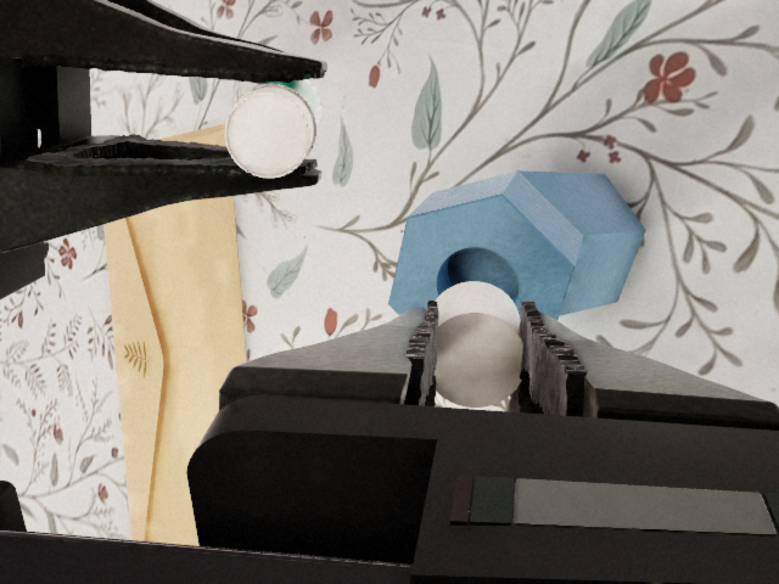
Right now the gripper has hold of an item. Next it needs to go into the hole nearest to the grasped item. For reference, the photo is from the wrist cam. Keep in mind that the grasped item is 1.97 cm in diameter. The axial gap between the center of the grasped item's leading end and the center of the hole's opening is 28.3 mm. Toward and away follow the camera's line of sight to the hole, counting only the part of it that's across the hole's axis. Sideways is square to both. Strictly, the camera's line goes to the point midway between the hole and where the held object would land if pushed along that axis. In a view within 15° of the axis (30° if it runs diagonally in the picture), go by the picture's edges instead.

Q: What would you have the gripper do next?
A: Tilt the item's rear end 9° left and 8° away from the camera, pivoting on its leading end. Move the item 3.5 mm left and 3.8 mm away from the camera. Then slide it straight in.
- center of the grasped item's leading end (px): (473, 325)
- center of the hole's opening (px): (477, 287)
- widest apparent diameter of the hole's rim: 83 px
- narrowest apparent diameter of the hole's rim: 76 px
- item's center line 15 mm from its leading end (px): (474, 350)
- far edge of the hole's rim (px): (459, 320)
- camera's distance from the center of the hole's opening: 20.1 cm
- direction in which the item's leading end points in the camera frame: [0.09, -0.30, 0.95]
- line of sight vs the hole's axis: 23°
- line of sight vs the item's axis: 20°
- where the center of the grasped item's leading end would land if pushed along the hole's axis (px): (496, 281)
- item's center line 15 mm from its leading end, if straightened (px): (458, 354)
